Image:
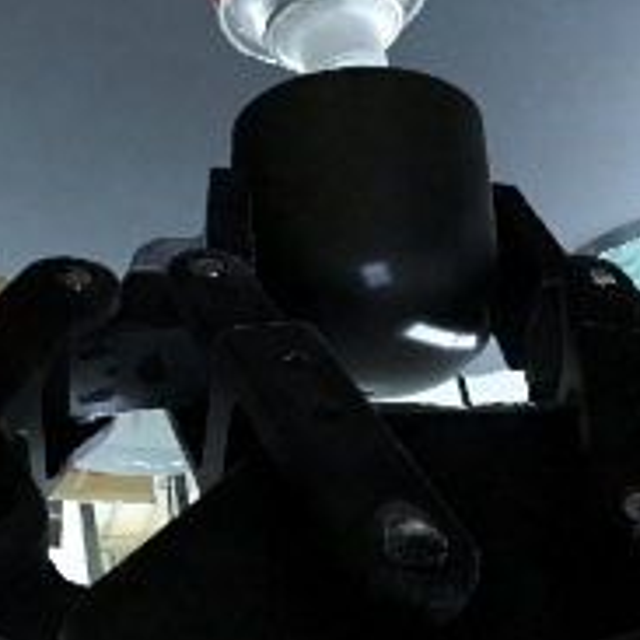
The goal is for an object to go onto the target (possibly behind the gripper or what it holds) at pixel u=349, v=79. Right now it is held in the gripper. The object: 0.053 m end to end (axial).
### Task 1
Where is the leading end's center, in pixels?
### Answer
(357, 137)

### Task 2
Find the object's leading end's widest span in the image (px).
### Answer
251 px

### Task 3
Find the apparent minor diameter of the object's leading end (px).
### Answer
129 px

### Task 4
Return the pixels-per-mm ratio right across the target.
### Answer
4.6

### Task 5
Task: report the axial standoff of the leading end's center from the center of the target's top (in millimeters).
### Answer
14.6 mm

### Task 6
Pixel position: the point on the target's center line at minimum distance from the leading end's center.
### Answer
(365, 136)

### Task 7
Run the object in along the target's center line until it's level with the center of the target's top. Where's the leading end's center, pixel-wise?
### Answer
(342, 80)
